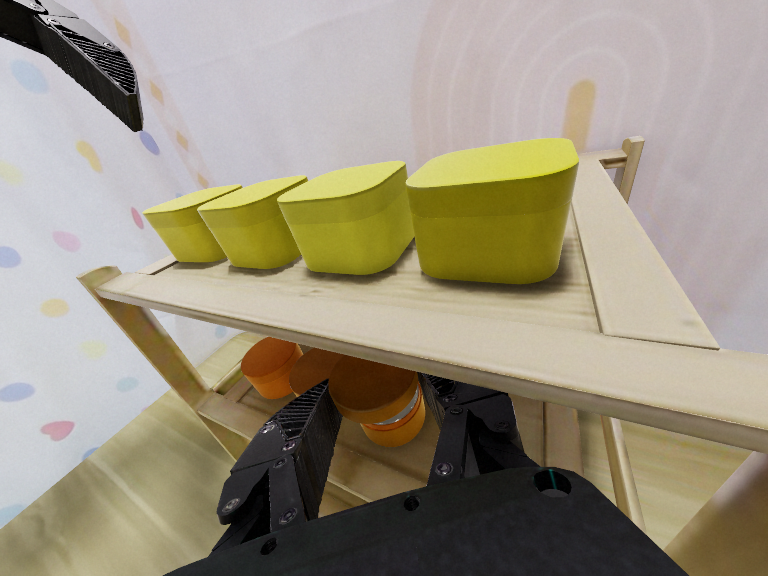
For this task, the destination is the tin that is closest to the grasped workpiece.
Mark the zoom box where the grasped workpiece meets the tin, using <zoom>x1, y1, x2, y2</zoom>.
<zoom>290, 320, 540, 570</zoom>
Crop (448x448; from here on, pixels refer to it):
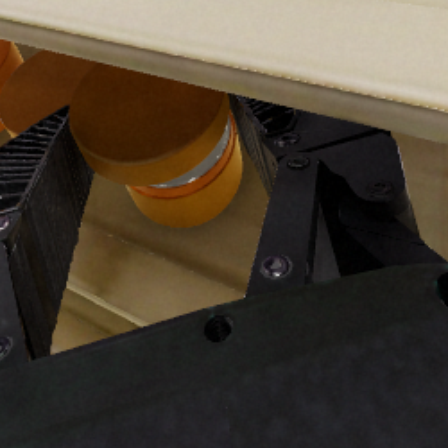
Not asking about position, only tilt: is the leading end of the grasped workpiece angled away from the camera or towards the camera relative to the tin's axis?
Towards
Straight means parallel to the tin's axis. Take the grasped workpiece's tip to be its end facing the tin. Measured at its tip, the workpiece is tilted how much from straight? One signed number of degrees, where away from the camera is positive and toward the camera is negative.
-4°
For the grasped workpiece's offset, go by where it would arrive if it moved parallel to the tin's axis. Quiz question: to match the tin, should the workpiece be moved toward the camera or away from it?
Away from it
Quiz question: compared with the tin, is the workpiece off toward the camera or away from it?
Toward it
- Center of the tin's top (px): [170, 126]
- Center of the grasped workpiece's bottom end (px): [153, 112]
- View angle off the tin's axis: 36°
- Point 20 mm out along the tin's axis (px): [159, 95]
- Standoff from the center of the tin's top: 33 mm
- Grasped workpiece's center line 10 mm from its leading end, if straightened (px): [146, 94]
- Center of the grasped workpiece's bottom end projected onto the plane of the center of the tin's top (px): [173, 166]
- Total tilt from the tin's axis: 4°
